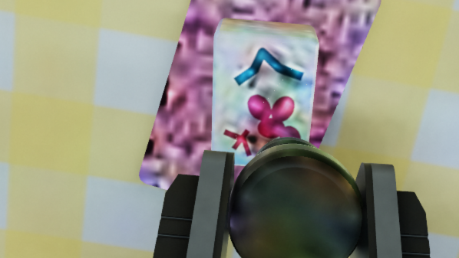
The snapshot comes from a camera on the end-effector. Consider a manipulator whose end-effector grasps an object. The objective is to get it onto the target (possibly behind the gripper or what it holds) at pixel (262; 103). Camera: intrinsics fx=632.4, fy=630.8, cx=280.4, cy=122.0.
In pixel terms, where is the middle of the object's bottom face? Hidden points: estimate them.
[290, 174]
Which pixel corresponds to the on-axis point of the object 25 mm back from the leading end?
[293, 212]
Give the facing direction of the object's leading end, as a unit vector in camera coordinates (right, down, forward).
[-0.01, -0.25, 0.97]
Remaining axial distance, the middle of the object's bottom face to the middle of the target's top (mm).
31.5 mm
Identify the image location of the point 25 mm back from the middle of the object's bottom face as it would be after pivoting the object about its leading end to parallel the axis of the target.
[293, 223]
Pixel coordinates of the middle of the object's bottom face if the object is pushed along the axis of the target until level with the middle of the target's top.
[287, 130]
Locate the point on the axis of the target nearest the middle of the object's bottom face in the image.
[261, 144]
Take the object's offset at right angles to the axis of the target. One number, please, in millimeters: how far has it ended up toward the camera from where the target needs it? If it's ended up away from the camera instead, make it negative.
-8.7 mm
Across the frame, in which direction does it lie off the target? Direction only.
right
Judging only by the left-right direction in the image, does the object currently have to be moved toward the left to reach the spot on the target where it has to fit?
Yes
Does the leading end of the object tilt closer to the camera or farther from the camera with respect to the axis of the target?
farther
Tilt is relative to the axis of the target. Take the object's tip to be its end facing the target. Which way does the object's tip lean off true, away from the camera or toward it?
Away
